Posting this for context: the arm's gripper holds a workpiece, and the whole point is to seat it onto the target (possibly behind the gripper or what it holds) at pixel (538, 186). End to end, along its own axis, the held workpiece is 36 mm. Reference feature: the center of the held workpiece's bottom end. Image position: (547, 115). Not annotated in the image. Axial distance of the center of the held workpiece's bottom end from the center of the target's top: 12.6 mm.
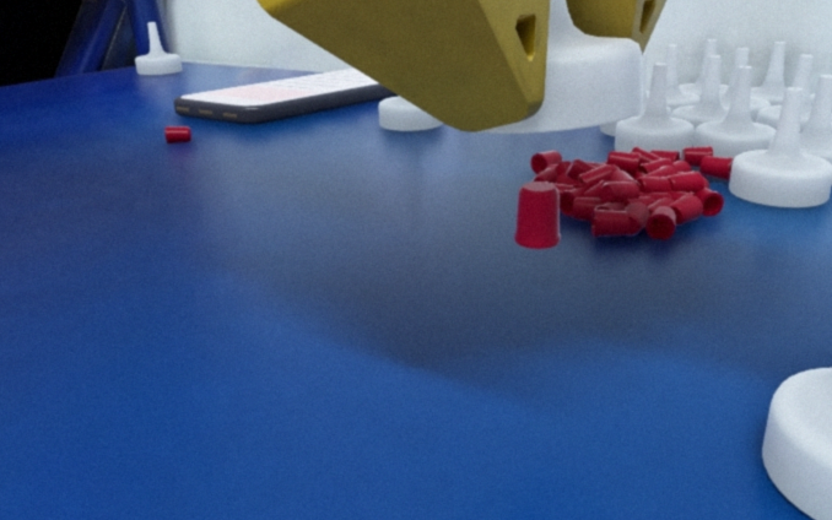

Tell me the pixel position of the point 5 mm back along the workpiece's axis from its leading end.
(545, 86)
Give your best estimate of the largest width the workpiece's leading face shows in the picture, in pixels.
187 px
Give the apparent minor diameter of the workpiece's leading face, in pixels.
29 px
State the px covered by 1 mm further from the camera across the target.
1.7
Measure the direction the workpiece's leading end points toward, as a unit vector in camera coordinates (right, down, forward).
[0.10, 0.94, 0.32]
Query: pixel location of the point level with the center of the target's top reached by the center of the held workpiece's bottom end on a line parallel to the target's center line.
(545, 184)
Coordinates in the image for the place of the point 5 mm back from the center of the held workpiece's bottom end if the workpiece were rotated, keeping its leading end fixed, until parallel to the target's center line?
(548, 86)
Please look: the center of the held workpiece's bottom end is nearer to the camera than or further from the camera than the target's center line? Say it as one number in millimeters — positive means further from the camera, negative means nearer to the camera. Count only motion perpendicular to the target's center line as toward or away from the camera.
1.1
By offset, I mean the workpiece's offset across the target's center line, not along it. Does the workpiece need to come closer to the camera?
Yes.
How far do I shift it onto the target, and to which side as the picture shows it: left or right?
1.2 mm to the left
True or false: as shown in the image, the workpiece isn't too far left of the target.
True
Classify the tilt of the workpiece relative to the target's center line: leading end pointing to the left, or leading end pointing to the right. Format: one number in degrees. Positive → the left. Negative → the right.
-5
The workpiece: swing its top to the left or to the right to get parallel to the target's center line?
right
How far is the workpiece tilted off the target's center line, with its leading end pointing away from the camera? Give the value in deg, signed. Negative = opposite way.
-3
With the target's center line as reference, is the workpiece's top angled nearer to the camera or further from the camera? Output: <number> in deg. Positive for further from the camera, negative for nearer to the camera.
3
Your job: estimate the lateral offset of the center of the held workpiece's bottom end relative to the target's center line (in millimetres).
1.6 mm
